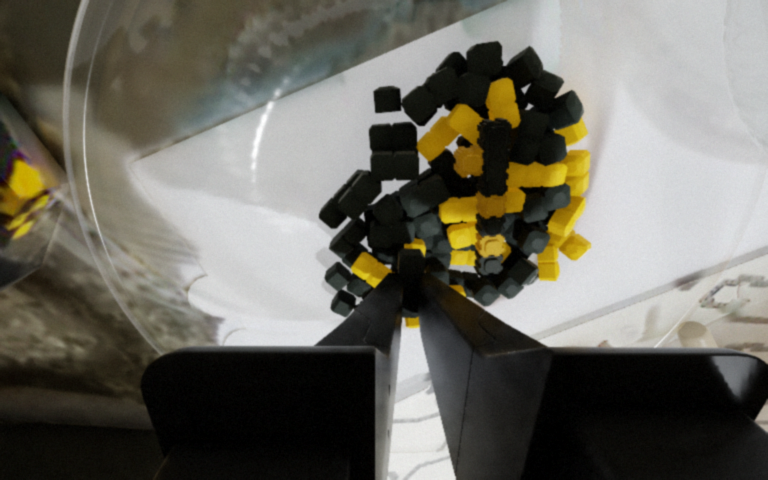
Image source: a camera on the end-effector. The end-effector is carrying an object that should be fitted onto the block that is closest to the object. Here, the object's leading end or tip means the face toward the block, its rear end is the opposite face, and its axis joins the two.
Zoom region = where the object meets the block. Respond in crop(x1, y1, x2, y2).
crop(380, 230, 480, 330)
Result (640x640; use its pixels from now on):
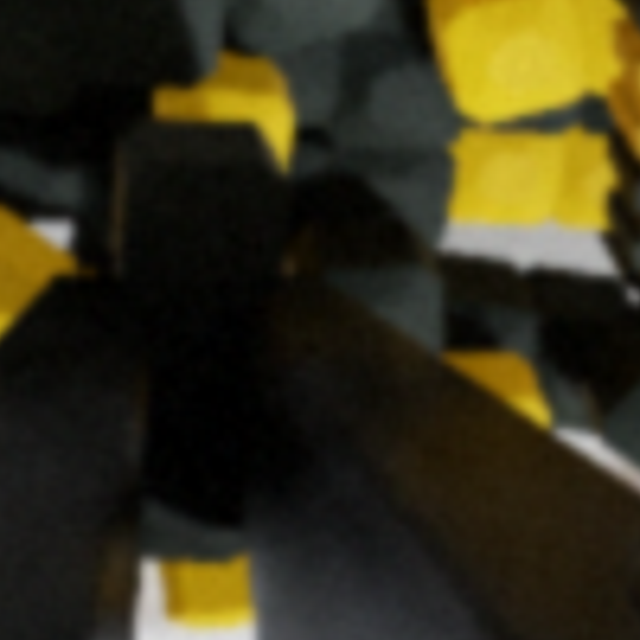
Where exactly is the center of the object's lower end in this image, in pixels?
(183, 315)
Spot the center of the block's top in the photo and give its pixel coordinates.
(217, 210)
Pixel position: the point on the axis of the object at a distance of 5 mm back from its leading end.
(190, 356)
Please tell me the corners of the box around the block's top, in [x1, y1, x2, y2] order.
[144, 97, 294, 320]
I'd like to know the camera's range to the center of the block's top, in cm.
11.9 cm
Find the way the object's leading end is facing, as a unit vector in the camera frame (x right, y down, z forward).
[-0.01, -0.31, 0.95]
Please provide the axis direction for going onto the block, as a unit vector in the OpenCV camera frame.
[-0.02, -0.43, 0.90]
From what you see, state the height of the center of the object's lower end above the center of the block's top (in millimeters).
7 mm
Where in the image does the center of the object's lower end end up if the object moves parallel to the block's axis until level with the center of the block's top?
(172, 251)
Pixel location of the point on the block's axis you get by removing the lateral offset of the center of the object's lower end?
(230, 273)
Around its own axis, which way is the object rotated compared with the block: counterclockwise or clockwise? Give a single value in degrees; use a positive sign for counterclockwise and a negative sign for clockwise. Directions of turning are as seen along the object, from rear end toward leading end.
2.5
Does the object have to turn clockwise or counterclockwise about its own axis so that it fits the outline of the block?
Clockwise
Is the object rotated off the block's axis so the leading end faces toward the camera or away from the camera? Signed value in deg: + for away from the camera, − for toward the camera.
6.9
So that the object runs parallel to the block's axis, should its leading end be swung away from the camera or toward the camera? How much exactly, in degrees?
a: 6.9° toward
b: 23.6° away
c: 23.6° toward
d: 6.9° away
a
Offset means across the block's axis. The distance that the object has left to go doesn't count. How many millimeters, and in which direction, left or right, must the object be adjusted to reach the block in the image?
3 mm, right
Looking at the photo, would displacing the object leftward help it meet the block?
No
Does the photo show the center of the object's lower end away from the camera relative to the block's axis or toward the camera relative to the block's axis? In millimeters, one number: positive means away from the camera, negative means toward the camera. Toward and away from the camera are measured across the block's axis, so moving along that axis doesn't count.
2
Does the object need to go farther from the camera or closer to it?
Closer to the camera, by 2 mm.
